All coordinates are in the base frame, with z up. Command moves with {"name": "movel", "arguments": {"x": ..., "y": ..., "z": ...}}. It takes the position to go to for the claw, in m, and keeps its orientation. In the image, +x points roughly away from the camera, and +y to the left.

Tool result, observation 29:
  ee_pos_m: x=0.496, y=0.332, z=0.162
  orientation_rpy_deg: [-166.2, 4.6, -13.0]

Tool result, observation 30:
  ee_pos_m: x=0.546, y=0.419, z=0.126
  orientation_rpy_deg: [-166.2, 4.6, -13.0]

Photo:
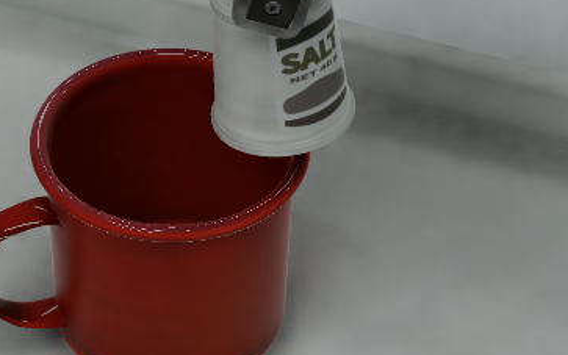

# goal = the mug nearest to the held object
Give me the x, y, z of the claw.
x=0.546, y=0.419, z=0.126
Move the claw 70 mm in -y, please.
{"name": "movel", "arguments": {"x": 0.546, "y": 0.349, "z": 0.126}}
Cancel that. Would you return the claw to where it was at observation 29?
{"name": "movel", "arguments": {"x": 0.496, "y": 0.332, "z": 0.162}}
